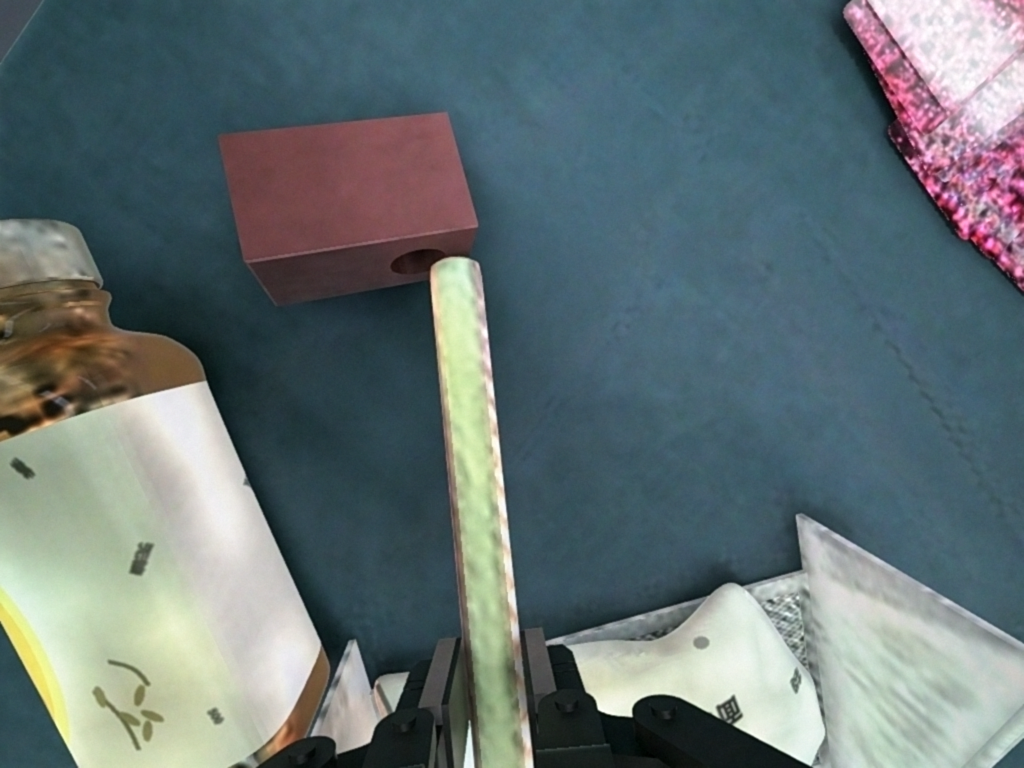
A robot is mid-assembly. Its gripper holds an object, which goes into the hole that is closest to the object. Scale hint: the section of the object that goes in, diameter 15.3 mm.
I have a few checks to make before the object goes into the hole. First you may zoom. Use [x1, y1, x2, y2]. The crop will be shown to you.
[350, 200, 610, 460]
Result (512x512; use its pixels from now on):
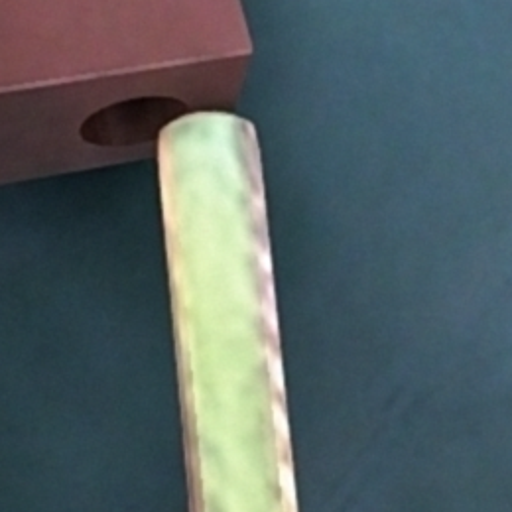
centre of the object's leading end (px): (206, 124)
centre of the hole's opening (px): (135, 122)
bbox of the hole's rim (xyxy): [79, 95, 190, 146]
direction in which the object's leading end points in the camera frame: [-0.11, -0.99, 0.10]
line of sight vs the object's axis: 70 degrees
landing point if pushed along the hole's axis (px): (200, 102)
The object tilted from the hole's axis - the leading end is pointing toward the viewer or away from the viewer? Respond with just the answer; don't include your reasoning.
toward
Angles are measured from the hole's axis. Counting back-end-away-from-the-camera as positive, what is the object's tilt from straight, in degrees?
2 degrees
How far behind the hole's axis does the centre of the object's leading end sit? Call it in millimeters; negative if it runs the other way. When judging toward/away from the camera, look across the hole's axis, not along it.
-1.8
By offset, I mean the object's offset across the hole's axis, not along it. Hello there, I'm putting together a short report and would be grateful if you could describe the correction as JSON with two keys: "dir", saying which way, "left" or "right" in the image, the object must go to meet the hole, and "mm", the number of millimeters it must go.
{"dir": "left", "mm": 10.4}
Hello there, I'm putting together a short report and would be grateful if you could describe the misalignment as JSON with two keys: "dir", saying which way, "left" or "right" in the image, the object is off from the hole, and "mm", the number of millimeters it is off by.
{"dir": "right", "mm": 10.4}
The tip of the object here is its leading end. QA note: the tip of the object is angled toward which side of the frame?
Right
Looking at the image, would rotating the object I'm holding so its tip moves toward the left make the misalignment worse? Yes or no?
No
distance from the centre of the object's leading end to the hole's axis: 10.6 mm
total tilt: 9 degrees
